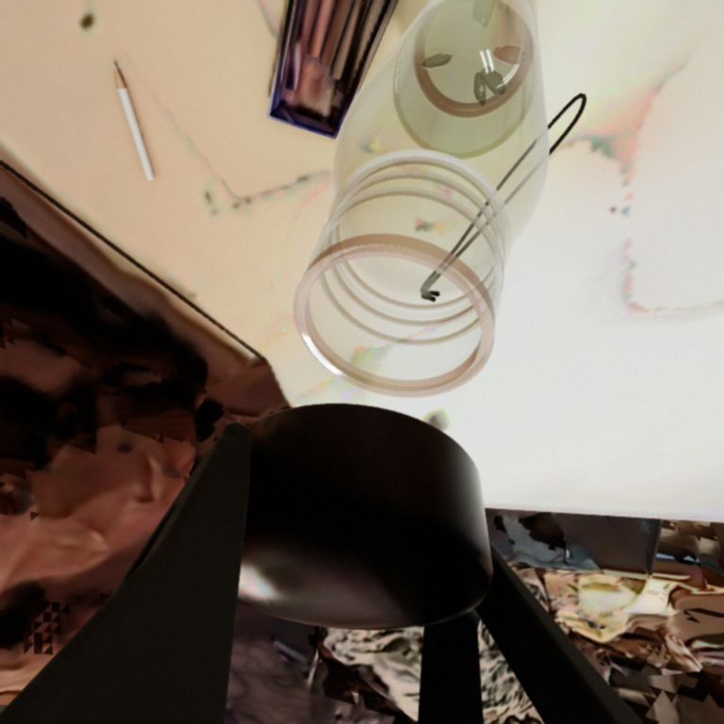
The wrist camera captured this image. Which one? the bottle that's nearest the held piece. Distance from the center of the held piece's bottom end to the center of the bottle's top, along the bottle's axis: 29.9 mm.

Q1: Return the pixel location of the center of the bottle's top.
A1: [388, 334]

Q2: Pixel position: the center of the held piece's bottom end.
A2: [351, 485]

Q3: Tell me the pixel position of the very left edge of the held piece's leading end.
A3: [224, 465]

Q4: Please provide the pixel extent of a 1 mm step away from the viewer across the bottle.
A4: 3.1

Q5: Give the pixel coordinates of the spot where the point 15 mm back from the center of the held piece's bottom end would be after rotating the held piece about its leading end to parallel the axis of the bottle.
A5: [330, 556]

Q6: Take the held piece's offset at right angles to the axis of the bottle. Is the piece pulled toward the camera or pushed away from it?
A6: pushed

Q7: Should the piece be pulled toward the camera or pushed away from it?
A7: pulled

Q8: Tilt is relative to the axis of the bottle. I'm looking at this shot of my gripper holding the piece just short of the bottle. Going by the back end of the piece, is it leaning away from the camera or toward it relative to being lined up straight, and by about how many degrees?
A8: Toward the camera, 6°

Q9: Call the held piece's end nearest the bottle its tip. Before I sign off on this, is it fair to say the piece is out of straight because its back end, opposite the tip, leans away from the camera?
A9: No

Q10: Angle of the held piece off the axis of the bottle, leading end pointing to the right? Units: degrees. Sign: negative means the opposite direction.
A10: -9

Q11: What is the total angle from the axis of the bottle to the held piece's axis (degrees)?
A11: 11
